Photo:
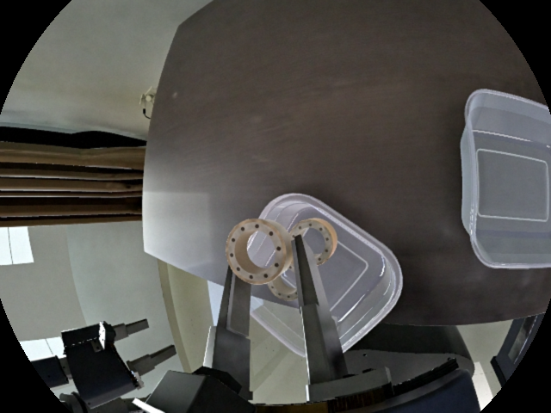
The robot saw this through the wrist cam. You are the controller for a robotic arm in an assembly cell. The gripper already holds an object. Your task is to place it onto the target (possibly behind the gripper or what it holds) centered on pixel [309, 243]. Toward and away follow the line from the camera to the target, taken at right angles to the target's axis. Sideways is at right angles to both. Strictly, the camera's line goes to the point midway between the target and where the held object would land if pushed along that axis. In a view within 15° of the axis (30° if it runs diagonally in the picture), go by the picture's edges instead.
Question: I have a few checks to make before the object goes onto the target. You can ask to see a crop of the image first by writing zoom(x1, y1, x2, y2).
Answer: zoom(200, 130, 370, 300)
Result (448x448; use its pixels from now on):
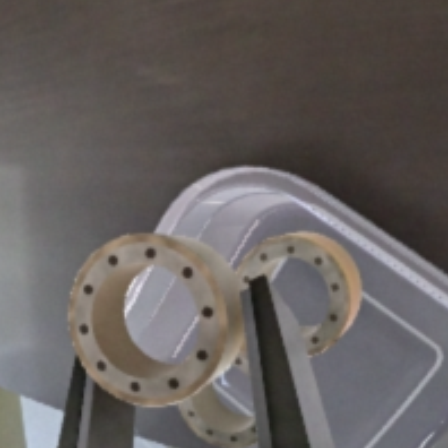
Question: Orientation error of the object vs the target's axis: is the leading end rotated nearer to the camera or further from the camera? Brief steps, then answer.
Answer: If it were straight, the object would be seen about 34° from end-on
It's seen about 23° from end-on
Its tail end leans 34 - 23 = 11° nearer to the camera, so its leading end points further from the camera
Final answer: Further
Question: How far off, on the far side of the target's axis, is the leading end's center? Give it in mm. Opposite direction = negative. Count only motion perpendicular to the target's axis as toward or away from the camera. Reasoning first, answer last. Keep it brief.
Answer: Leading end at [170, 313], target at [289, 298]
Gap along the axis ≈ 44.8 mm
Pushed straight on, it lands at [241, 287]
Its miss has a component of 38.5 px further from the camera
Scale that way ≈ 2.79 px/mm
Offset = 38.5 / 2.79 = 13.8 mm
Final answer: 13.8
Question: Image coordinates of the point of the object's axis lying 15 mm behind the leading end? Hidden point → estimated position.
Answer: [147, 320]
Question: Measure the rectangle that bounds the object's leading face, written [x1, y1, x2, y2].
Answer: [102, 234, 247, 388]
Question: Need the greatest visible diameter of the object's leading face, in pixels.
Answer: 155 px
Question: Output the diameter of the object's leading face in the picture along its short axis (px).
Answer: 144 px
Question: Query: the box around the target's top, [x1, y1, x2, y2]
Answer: [231, 235, 350, 359]
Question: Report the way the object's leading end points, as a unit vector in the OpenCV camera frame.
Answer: [0.32, 0.09, 0.94]
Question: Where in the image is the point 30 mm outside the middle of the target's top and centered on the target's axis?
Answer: [252, 318]
